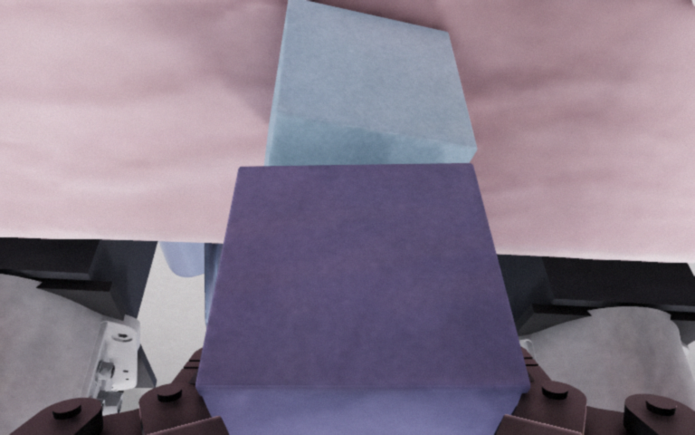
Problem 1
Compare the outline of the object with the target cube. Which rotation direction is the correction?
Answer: Clockwise
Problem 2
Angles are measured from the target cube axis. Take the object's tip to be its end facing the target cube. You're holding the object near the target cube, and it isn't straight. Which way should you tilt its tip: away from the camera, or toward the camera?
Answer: toward
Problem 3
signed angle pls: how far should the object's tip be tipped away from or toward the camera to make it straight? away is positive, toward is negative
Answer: -5°
